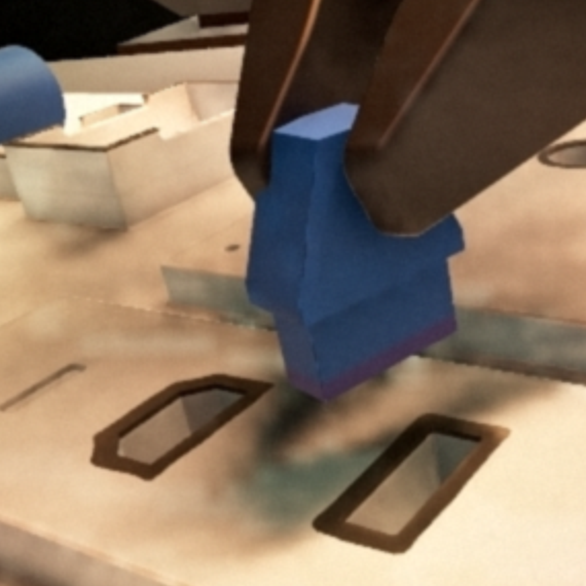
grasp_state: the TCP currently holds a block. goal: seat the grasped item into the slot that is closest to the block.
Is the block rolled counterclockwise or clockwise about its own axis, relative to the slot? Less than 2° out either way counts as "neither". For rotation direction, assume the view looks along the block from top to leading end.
Clockwise

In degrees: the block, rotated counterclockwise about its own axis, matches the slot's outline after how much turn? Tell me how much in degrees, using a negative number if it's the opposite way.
+17

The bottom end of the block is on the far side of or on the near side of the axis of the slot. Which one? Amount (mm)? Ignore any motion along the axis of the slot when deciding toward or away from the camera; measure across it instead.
Far side, 2.0 mm

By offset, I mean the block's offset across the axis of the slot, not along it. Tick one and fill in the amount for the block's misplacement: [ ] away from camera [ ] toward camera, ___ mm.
Away from camera, 2.0 mm

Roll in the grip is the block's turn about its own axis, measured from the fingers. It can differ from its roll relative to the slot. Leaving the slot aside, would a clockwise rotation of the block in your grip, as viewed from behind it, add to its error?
Yes

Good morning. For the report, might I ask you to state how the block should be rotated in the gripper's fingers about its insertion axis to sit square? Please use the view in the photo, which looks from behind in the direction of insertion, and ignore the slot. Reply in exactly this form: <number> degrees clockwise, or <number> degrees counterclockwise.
20 degrees counterclockwise

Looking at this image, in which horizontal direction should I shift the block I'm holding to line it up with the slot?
To the right.

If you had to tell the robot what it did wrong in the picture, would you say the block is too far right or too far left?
I'd say it's too far left.

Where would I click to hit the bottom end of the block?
(375, 356)

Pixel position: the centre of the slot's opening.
(414, 476)

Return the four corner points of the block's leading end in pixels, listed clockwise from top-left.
(288, 383), (418, 315), (458, 330), (325, 403)

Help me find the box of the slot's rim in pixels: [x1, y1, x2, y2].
[337, 425, 484, 536]

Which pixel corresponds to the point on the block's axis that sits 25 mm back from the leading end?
(332, 128)

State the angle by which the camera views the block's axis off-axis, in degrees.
62°

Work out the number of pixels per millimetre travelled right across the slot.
8.9

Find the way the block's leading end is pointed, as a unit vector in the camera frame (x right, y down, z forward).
[0.14, 0.89, 0.44]

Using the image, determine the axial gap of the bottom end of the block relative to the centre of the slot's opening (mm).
14.7 mm
